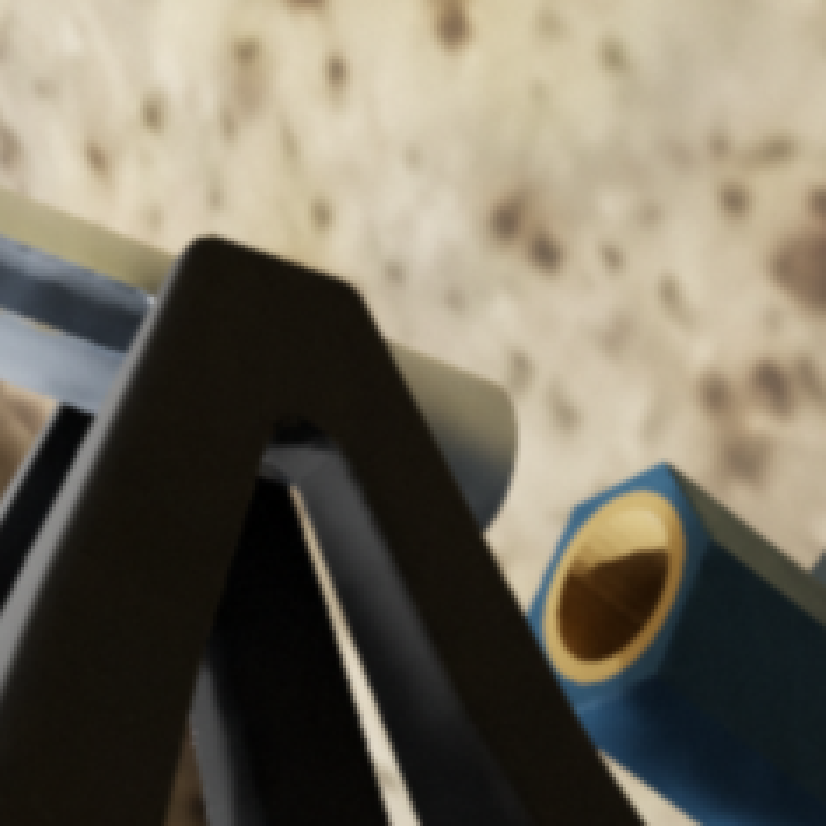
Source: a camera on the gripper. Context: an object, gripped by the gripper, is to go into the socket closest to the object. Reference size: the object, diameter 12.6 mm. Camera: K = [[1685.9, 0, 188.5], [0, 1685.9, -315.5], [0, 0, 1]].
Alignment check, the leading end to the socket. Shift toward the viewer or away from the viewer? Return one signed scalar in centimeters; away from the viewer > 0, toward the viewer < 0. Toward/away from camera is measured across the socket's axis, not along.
0.64
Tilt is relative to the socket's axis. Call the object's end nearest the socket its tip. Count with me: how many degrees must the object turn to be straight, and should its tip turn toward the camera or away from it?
3 degrees, toward the camera.
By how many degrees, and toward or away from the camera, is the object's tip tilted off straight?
3 degrees, away from the camera.
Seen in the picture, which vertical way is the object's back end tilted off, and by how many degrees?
Down, 14°
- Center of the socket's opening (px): (612, 583)
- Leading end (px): (472, 462)
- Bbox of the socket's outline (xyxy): [558, 510, 669, 662]
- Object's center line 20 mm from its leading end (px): (253, 378)
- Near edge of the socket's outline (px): (652, 615)
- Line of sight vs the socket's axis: 56 deg
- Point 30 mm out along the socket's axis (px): (342, 377)
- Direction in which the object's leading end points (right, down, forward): [0.88, 0.42, 0.22]
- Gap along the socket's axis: 2.00 cm
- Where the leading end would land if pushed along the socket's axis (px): (657, 604)
